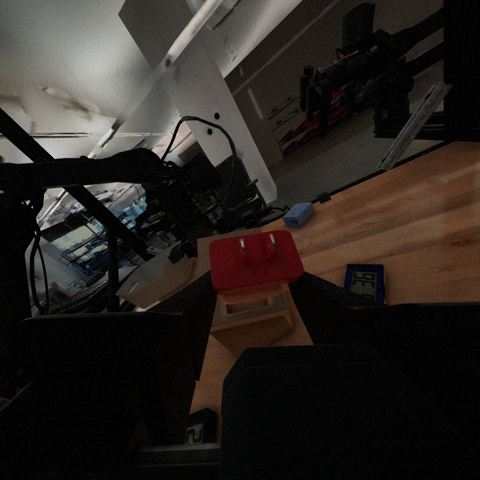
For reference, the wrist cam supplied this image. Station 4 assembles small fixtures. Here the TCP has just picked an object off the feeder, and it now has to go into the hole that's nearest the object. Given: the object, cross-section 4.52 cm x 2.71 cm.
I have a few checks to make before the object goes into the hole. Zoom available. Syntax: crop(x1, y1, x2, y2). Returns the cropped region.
crop(170, 180, 340, 350)
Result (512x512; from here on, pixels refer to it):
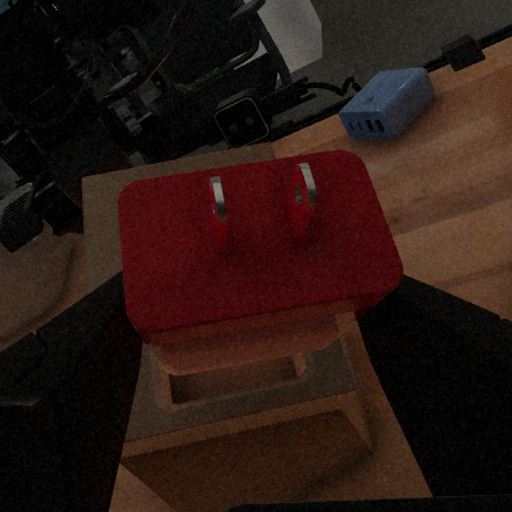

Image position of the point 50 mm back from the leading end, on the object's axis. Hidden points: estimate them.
[252, 242]

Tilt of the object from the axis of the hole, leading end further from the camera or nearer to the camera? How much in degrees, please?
further, 6.6°

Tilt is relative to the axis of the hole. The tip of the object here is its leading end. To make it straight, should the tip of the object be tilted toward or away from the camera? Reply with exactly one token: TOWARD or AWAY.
TOWARD

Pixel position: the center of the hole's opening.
[228, 345]

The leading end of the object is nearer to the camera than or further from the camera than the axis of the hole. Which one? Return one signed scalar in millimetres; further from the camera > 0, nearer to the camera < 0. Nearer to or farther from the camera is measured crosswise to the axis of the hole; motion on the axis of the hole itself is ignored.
-1.1

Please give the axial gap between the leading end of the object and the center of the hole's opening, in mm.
35.0 mm

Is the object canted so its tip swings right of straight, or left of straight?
Left

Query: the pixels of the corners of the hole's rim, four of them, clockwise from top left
[153, 318], [284, 291], [309, 374], [164, 406]

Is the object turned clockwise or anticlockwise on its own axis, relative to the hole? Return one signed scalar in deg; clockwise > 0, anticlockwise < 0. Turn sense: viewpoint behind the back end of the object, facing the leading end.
1.5

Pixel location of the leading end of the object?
[240, 310]

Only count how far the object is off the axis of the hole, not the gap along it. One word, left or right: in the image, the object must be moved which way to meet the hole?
left

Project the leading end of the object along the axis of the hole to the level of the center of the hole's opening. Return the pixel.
[241, 347]

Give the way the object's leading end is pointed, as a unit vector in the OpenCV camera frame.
[0.01, 0.48, 0.88]

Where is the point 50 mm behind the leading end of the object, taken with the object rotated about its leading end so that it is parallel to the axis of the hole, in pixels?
[237, 215]

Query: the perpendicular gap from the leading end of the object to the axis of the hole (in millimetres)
4.4 mm

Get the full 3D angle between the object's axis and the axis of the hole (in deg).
7.1°
